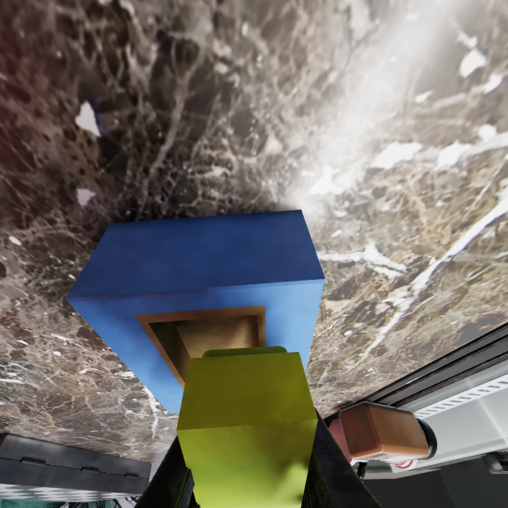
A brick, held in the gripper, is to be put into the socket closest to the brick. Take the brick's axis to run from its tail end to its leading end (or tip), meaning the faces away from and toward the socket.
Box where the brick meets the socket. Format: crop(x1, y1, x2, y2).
crop(70, 218, 360, 508)
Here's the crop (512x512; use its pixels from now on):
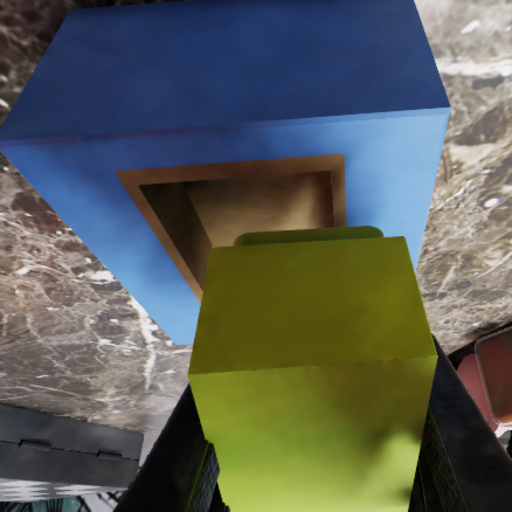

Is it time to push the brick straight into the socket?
No. Swing the brick's tail end 15 degrees further from the camera, pivoting on its leading end. Roll it 3 degrees anticlockwise, as seen from its tail end. Shift the brick 11.4 mm to the left and 6.3 mm further from the camera. Then slide it straight in.

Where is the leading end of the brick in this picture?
x=312, y=328

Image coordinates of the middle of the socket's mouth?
x=260, y=256

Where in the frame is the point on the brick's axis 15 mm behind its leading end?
x=315, y=413

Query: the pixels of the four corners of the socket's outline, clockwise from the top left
x=137, y=185, x=330, y=170, x=340, y=302, x=215, y=312

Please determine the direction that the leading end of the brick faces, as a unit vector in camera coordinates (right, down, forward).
[-0.06, -0.48, 0.88]

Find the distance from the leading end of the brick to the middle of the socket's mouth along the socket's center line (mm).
17.8

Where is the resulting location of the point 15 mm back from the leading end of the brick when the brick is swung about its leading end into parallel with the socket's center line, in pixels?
x=315, y=421

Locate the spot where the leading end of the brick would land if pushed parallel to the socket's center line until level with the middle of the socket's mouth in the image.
x=309, y=243

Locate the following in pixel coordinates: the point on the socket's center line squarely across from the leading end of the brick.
x=256, y=340
